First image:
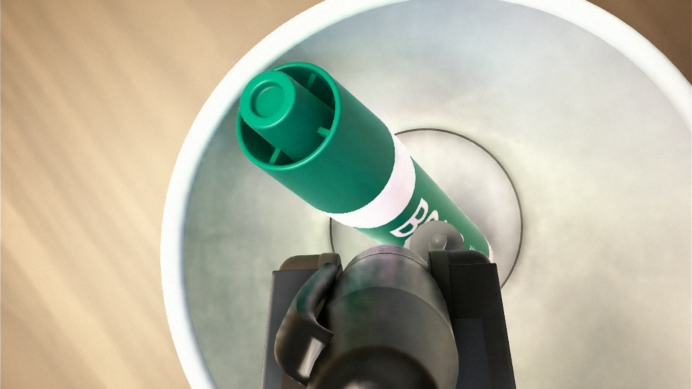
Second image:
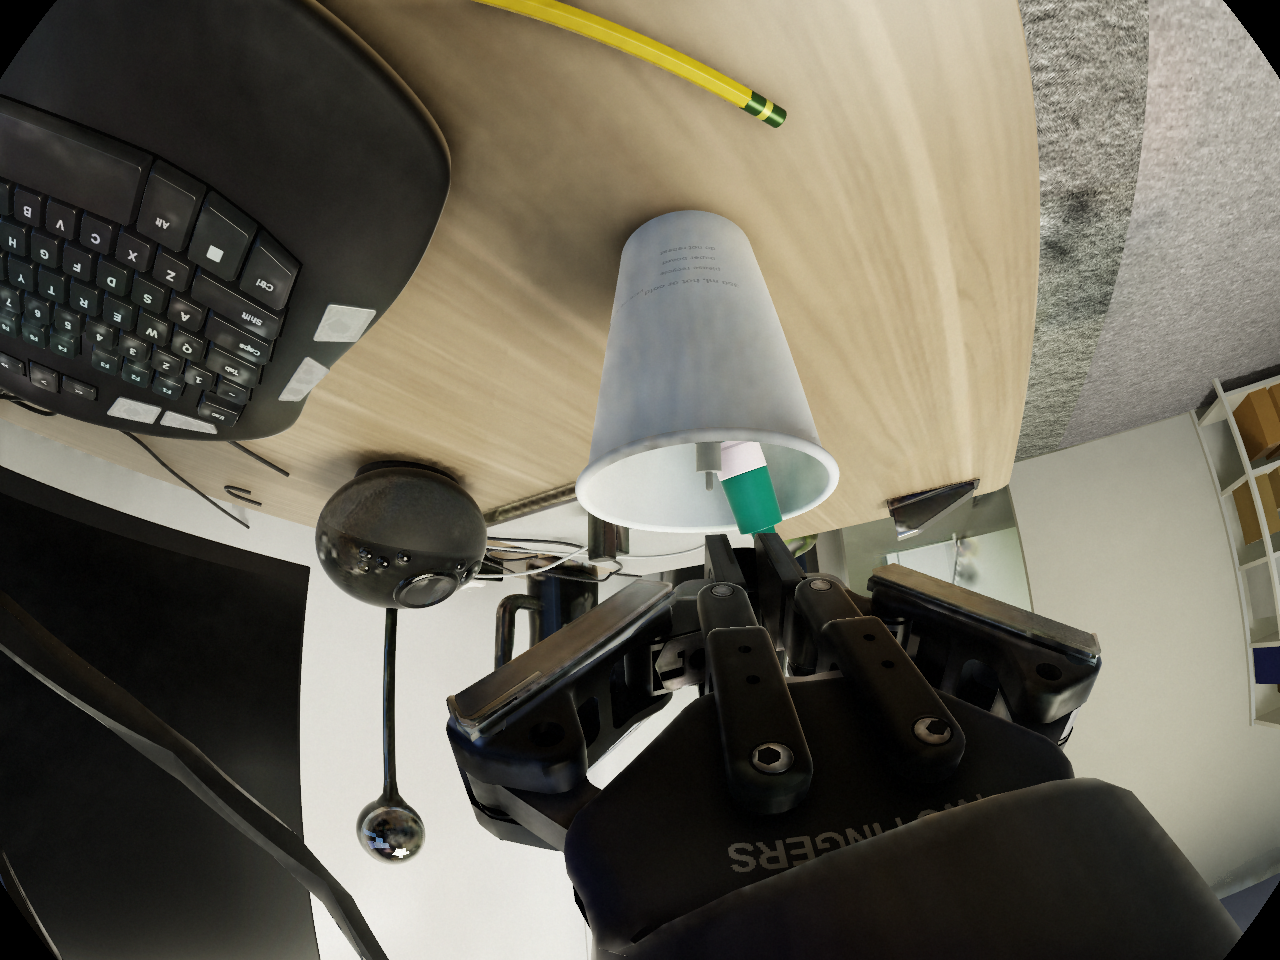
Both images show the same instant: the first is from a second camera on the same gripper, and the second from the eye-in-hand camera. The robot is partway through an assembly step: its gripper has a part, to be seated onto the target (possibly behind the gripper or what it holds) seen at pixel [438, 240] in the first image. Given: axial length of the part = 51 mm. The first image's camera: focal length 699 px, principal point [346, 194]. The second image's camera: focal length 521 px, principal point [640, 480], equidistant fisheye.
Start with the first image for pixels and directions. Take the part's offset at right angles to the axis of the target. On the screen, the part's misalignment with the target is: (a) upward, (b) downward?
(b) downward
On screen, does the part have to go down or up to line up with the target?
Up
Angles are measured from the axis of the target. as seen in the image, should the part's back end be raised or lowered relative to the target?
it should be lowered.
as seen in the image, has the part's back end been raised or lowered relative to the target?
it's been raised.
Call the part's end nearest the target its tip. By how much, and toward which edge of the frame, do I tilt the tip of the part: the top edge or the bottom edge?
1.9° toward the top edge
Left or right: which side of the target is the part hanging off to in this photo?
left
